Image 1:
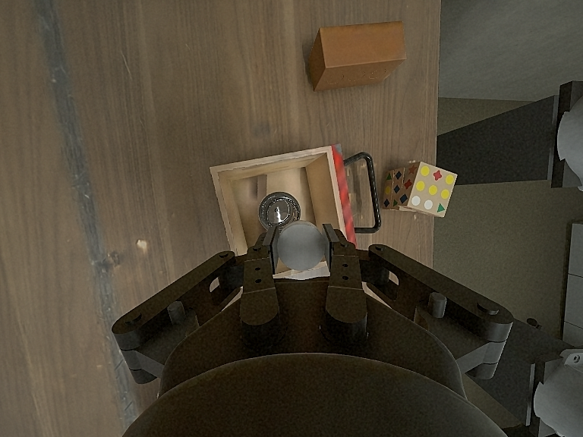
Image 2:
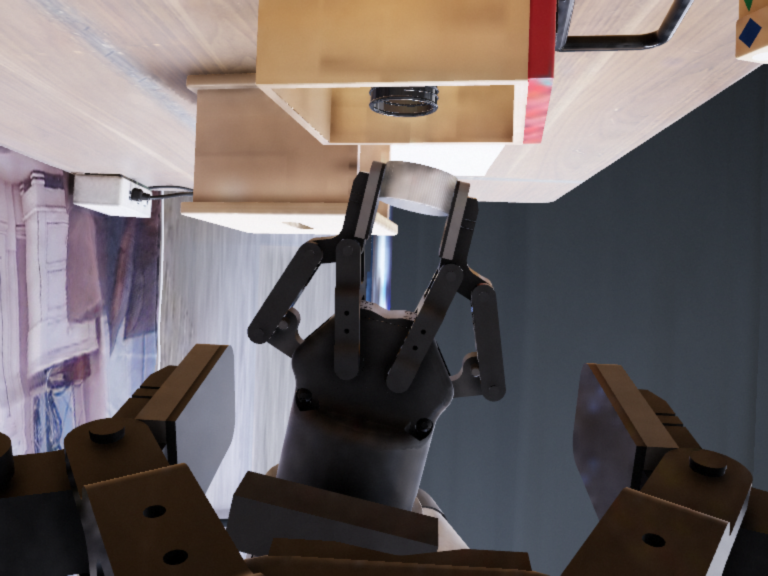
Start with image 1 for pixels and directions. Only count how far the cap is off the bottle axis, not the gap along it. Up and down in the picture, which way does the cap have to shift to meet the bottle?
Up
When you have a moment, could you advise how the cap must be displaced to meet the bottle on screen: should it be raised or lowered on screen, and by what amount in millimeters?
Raised, 20 mm
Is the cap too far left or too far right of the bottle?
right
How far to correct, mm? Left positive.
11 mm
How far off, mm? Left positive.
-11 mm
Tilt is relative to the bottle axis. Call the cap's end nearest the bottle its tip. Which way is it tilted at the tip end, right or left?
right
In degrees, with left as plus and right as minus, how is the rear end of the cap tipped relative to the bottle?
+12°
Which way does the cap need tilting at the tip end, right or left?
Left
